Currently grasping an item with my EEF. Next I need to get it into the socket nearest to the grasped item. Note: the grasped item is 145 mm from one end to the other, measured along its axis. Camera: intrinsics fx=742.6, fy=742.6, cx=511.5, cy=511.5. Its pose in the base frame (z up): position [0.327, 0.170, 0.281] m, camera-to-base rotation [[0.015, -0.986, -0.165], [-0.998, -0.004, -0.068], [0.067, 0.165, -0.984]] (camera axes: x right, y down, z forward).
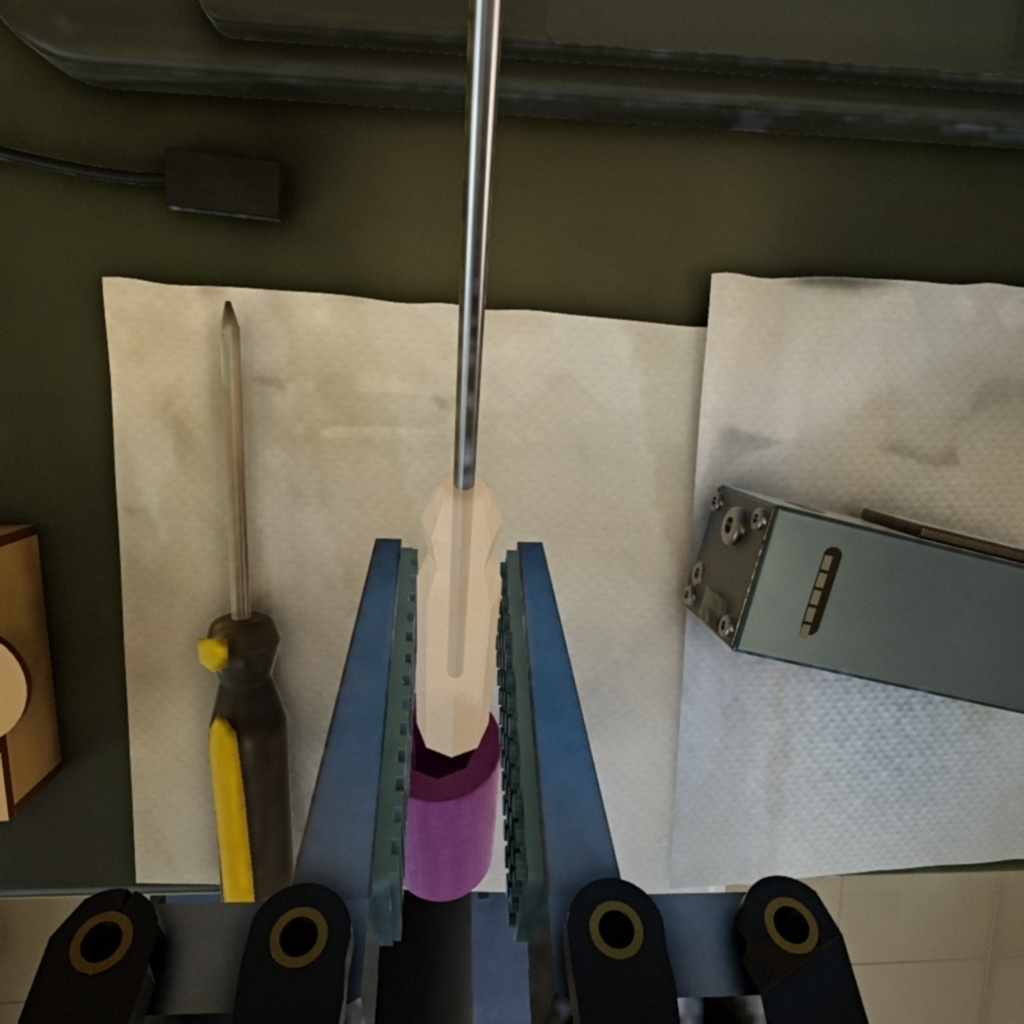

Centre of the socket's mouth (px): (438, 741)
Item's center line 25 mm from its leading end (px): (455, 663)
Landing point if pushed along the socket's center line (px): (452, 744)
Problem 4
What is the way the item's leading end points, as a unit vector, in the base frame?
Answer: [-0.82, 0.03, -0.57]
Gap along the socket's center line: 7.4 mm
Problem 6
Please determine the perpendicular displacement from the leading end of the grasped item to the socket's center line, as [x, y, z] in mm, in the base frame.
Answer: [0.3, 3.2, -0.5]
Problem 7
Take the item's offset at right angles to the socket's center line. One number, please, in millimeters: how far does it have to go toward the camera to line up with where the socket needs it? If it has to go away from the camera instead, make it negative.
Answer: -0.7 mm
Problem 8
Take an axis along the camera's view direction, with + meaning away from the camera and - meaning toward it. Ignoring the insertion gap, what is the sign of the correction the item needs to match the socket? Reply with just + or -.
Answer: +
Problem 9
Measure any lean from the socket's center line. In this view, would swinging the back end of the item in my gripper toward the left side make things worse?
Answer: No
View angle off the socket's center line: 29 degrees
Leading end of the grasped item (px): (452, 727)
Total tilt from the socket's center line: 2 degrees
